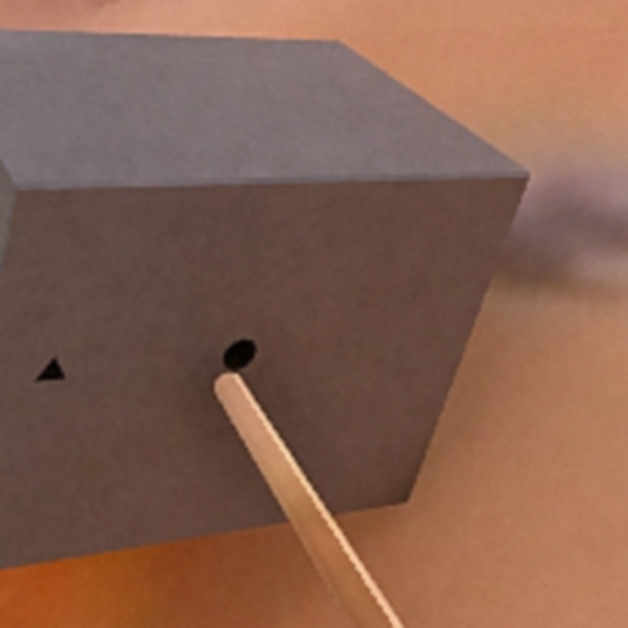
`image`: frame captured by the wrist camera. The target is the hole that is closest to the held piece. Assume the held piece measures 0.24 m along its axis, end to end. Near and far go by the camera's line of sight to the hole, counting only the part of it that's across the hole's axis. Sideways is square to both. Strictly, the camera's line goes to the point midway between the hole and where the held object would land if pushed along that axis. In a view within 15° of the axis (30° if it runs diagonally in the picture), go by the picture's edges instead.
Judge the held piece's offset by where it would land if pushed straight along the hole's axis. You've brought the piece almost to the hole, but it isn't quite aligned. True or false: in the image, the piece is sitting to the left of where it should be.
True

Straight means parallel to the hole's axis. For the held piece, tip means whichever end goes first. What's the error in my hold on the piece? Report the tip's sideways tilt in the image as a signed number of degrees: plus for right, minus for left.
2°

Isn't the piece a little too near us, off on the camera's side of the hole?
No

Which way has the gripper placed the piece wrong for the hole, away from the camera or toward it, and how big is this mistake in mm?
Away from the camera, 1.5 mm.

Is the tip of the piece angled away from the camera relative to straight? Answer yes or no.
yes
